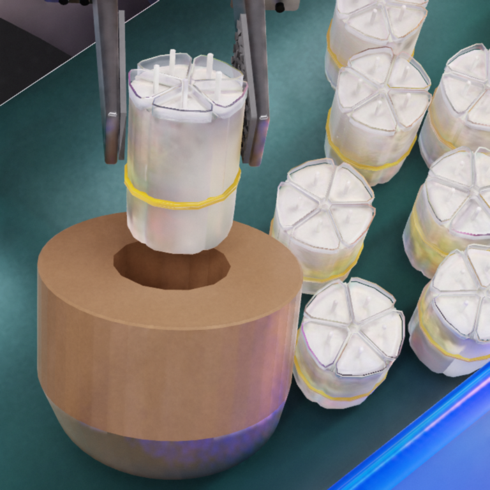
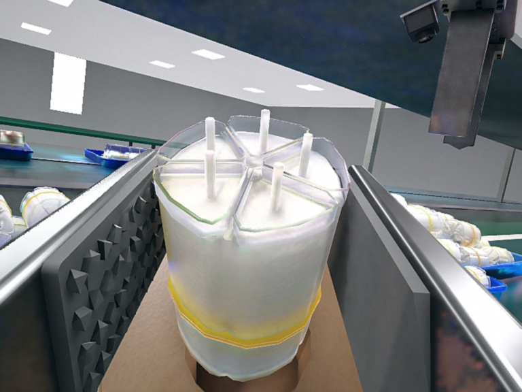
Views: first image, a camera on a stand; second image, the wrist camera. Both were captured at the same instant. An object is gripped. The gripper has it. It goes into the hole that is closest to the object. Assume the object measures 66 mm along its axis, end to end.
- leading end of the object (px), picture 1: (178, 225)
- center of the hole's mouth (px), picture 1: (171, 262)
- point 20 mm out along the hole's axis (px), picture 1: (174, 213)
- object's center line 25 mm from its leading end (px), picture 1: (182, 167)
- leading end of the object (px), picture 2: (243, 319)
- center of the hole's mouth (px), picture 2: (248, 337)
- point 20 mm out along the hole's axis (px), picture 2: (249, 315)
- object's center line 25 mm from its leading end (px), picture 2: (246, 267)
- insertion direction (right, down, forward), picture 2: [-0.04, 0.63, 0.77]
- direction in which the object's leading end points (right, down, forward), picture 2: [-0.07, 0.77, 0.64]
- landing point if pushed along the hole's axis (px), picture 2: (243, 336)
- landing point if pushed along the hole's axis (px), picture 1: (176, 263)
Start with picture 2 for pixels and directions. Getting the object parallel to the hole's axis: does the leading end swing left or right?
right
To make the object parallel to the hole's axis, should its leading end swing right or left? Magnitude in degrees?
2° right
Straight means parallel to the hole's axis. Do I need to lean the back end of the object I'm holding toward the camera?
Yes.
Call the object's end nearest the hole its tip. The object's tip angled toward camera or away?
toward
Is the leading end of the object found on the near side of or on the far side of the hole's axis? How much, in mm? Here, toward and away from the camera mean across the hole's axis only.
0.3 mm to the far side
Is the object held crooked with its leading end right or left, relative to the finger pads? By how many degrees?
0°
